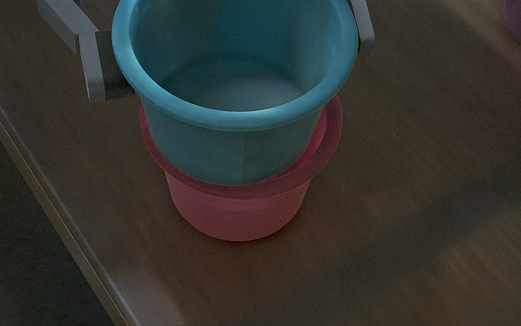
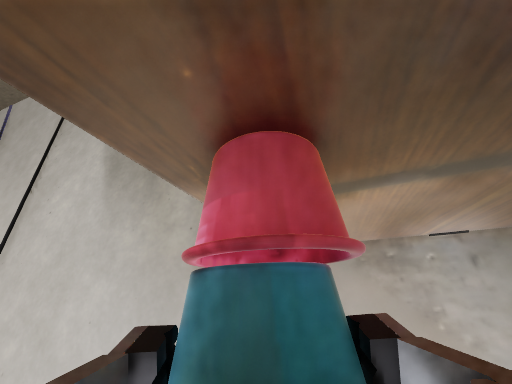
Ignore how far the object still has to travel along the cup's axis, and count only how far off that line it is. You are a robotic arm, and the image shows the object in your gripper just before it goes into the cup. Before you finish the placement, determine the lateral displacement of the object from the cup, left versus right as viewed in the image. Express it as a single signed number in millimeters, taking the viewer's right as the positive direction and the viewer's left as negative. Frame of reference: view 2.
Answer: -4.9 mm
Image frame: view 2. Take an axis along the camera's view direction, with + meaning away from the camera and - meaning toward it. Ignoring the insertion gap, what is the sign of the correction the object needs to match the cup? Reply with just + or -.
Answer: -
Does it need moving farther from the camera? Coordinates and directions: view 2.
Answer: No.
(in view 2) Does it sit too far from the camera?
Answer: Yes.
